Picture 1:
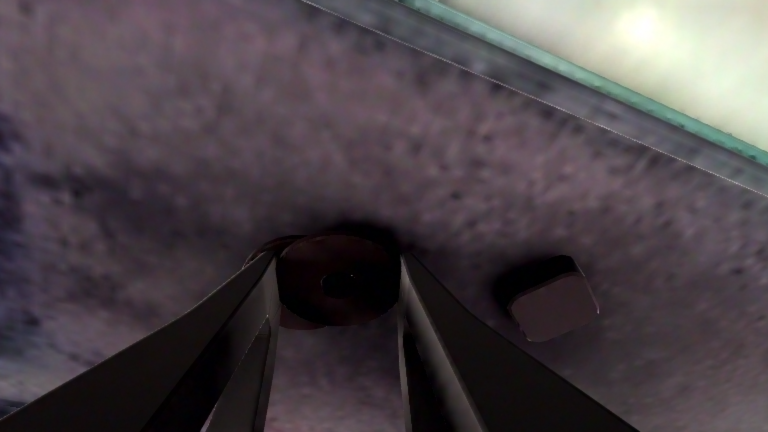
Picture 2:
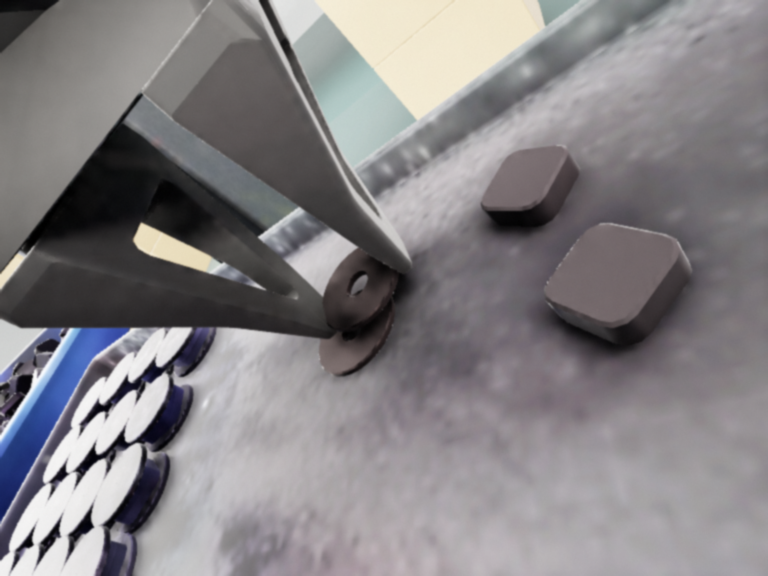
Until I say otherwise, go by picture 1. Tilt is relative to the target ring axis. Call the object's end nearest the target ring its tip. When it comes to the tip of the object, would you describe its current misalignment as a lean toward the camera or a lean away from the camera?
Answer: Toward

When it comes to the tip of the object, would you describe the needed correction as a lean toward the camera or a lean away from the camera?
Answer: Away

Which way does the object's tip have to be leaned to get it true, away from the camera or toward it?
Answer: Away

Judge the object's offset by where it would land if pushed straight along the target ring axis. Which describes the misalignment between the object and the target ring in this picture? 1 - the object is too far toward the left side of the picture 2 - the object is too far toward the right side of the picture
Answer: 2

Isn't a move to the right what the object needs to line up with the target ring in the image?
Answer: No

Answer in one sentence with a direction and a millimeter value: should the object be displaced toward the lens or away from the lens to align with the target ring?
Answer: It should be displaced 7.8 mm away from the lens.

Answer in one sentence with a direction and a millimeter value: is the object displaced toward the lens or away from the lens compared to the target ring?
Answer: It is displaced 7.8 mm toward the lens.

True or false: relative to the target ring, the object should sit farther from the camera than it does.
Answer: True
